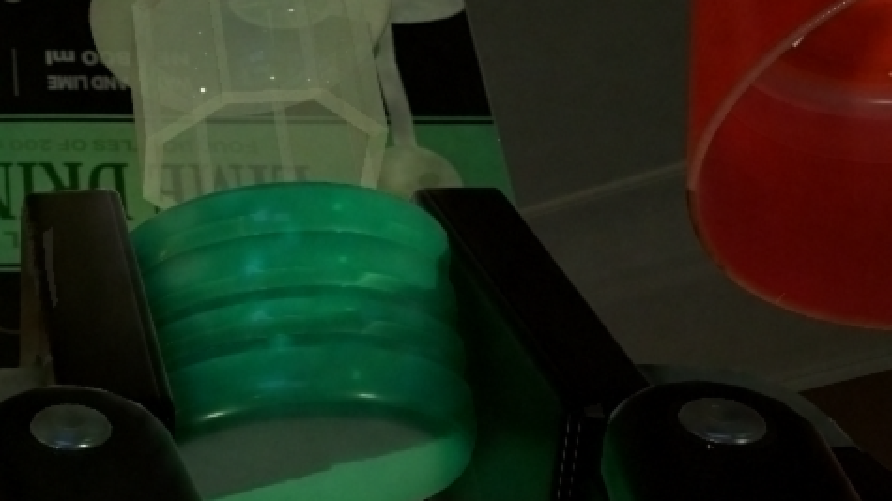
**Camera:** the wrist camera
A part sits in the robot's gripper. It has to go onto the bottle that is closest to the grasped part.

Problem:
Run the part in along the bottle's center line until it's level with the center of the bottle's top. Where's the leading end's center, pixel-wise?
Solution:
(259, 143)

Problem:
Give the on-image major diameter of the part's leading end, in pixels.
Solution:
344

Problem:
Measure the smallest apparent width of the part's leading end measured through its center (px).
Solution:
148

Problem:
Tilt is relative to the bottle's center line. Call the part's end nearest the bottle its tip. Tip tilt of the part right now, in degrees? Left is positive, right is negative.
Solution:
-2°

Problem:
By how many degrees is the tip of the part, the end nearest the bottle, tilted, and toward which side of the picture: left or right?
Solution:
2° to the right

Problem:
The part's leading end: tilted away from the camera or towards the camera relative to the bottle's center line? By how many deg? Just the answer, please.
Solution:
8° towards

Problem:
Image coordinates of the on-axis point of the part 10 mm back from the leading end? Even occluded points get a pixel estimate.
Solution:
(289, 376)

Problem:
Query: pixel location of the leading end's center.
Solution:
(276, 254)

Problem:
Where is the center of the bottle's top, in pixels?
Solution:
(262, 164)

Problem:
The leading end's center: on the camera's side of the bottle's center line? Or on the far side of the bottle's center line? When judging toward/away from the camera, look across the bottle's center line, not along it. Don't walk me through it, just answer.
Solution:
Camera's side

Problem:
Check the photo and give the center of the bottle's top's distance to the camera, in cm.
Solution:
17.4 cm
